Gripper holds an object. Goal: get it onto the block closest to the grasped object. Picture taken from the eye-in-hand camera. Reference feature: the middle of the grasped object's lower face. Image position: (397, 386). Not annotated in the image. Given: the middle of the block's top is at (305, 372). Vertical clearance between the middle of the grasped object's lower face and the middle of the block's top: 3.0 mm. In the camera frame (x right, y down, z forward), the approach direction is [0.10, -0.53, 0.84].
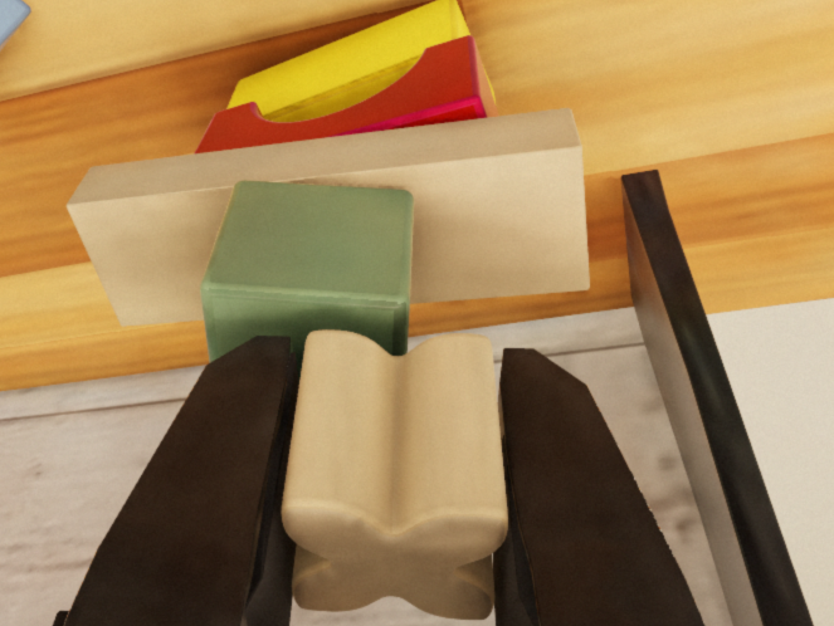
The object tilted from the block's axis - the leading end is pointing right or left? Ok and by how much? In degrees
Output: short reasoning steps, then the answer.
Leading end at (397, 386)
20 mm back along its center line: (393, 526)
If it were straight, that would be at (390, 517)
The difference has a component of 4.3 px right
At about 8.53 px/mm, that's 4.3 / 8.53 = 0.5 mm
Its tail end leans asin(0.5 / 20) = 1° that way, so its leading end points left
So: 1 deg left

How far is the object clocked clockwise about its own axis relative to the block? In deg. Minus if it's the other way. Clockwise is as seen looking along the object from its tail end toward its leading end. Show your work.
Across its leading end, its midline runs from (309, 382) to (486, 390)
Matched to the block, that would run from (309, 381) to (486, 392)
So it's rolled about 1° counterclockwise
So: -1

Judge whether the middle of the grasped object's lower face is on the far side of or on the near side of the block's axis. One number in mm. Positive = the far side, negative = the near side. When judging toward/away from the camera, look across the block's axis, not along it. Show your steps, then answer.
Leading end at (397, 386), block at (305, 372)
Gap along the axis ≈ 3.0 mm
Pushed straight on, it lands at (397, 370)
Its miss has a component of 13.7 px to the near side
Scale that way ≈ 4.92 px/mm
Offset = 13.7 / 4.92 = 2.8 mm
So: -2.8

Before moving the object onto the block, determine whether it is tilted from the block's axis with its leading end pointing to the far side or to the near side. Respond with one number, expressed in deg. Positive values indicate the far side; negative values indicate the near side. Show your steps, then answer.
If it were straight, the object would be seen about 48° from end-on
It's seen about 53° from end-on
Its tail end leans 53 - 48 = 5° to the far side, so its leading end points to the near side
So: -5
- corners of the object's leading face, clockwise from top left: (304, 323), (493, 330), (479, 443), (314, 435)
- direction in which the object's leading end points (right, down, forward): [0.08, -0.60, 0.79]
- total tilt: 5 deg
